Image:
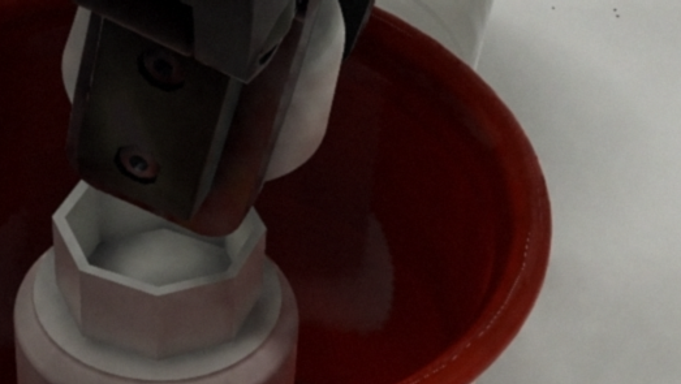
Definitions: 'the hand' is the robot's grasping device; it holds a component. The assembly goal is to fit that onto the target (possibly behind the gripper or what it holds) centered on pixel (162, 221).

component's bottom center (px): (199, 87)
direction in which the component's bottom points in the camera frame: [-0.40, 0.57, 0.71]
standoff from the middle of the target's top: 19 mm
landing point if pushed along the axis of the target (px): (196, 201)
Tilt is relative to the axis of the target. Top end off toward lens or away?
toward
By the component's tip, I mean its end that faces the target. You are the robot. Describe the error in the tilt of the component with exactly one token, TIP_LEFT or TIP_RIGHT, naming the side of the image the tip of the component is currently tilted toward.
TIP_LEFT
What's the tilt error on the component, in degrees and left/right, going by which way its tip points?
9.4° left
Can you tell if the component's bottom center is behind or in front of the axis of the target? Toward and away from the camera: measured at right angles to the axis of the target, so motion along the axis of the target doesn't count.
behind
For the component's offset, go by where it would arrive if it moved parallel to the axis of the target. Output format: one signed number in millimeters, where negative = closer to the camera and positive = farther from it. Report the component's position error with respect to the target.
4
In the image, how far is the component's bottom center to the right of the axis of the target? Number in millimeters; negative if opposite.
+4
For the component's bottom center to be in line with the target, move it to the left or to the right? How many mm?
left, 4 mm
